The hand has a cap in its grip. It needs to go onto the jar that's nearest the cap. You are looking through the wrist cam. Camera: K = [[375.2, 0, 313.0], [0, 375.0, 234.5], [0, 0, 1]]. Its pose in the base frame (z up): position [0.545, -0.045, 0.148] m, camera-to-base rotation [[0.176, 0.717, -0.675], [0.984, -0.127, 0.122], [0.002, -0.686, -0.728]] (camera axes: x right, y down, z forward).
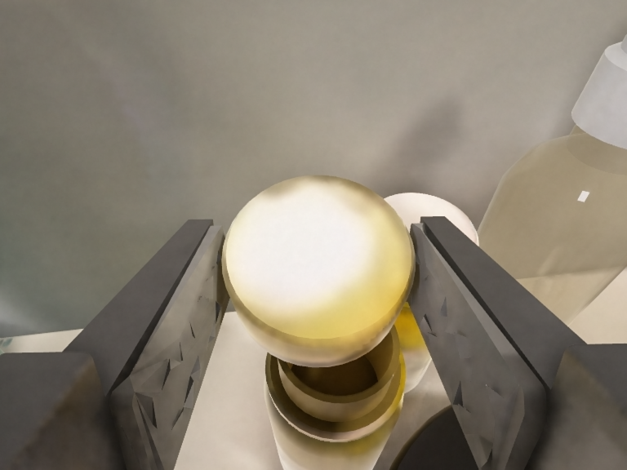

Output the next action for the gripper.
Swing the cap's back end 13° away from the camera, pivoting on its bottom. Shift the cap 4.7 mm right and 3.9 mm towards the camera. Then push it straight on.

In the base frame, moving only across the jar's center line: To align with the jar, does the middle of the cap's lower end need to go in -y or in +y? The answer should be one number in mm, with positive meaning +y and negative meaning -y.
+3.6

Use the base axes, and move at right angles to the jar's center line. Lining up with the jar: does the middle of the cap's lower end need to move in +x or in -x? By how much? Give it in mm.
5.0 mm +x

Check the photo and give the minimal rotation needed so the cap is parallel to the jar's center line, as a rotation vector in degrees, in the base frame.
[-2, -13, 0]

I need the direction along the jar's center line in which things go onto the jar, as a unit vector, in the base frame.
[0.00, 0.00, -1.00]

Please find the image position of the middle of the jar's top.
(337, 339)

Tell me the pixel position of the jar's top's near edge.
(335, 404)

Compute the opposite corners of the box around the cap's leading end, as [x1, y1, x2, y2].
[233, 214, 400, 368]

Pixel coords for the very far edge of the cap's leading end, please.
(322, 213)

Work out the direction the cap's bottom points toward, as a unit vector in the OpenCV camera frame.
[-0.01, 0.51, 0.86]

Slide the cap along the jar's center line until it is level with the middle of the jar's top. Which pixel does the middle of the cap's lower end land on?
(316, 321)
